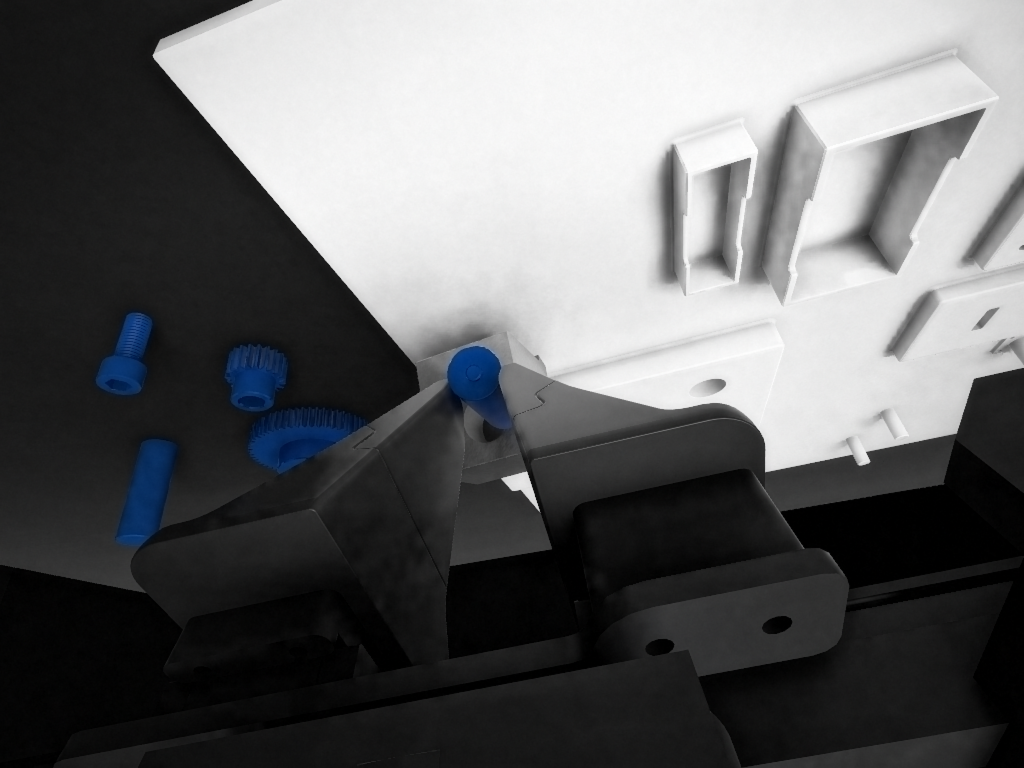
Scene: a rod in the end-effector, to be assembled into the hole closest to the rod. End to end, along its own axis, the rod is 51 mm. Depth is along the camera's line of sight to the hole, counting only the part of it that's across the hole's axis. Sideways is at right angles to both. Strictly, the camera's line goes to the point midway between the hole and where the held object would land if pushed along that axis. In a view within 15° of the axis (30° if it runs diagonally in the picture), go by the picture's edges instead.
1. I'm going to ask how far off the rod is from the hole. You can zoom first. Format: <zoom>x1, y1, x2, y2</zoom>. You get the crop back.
<zoom>380, 330, 580, 530</zoom>
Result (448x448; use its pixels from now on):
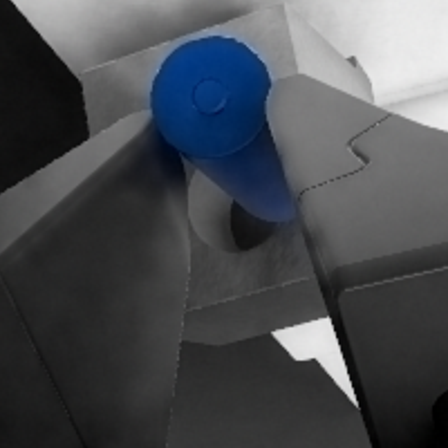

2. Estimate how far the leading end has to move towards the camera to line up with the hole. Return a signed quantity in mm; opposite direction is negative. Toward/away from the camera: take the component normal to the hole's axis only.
-5.4

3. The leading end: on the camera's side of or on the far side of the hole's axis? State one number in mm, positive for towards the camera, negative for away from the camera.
5.4

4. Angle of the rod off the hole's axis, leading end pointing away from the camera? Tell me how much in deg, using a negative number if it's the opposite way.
11

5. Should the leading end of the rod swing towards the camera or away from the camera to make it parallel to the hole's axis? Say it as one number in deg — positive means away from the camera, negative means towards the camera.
-11
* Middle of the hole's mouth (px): (236, 197)
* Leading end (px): (277, 175)
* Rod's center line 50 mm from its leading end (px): (210, 95)
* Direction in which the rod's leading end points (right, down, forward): [0.14, 0.23, 0.96]
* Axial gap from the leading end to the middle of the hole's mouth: 1.6 mm
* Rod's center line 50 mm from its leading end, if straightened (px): (125, 91)
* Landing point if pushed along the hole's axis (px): (281, 177)
